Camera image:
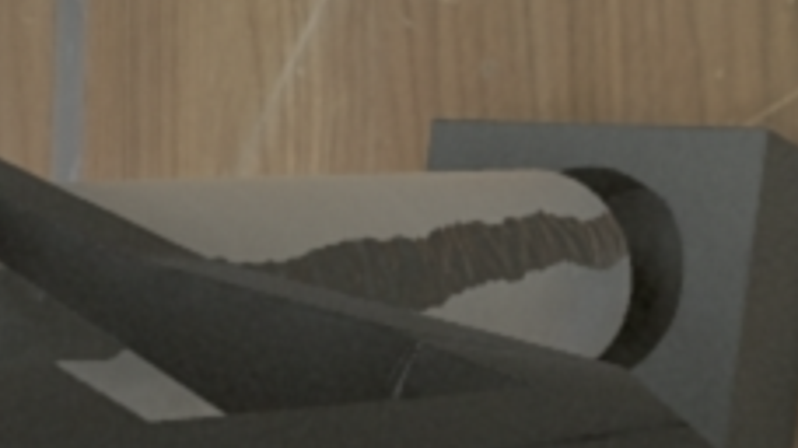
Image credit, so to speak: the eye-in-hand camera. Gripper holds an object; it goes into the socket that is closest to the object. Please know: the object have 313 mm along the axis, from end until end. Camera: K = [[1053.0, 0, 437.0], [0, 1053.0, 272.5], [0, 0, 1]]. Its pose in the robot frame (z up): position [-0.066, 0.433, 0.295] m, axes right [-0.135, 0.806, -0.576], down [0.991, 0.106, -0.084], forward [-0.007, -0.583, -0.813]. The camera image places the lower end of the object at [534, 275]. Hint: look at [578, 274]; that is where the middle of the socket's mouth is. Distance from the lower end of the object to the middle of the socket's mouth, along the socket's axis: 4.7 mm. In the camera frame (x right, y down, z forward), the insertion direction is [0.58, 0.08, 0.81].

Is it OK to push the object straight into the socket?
No. Tilt the object's rear end 10 deg up in the image and 3 deg farther from the camera, pivoting on its leading end. Shift the object 2 mm up in the image and 8 mm closer to the camera. Then guide it straight in.
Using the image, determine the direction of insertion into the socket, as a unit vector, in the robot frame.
[0.00, 0.00, -1.00]
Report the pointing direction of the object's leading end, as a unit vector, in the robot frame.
[-0.17, -0.05, -0.98]
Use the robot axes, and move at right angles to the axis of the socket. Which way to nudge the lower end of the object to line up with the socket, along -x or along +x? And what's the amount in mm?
1 mm -x
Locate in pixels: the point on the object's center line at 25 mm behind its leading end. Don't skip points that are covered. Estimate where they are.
[474, 286]
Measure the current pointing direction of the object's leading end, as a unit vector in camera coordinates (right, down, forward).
[0.55, -0.09, 0.83]
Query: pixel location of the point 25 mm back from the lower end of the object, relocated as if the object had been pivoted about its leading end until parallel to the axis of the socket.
[471, 264]
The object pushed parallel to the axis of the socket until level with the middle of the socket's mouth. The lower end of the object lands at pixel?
[545, 276]
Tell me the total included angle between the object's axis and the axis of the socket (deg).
10
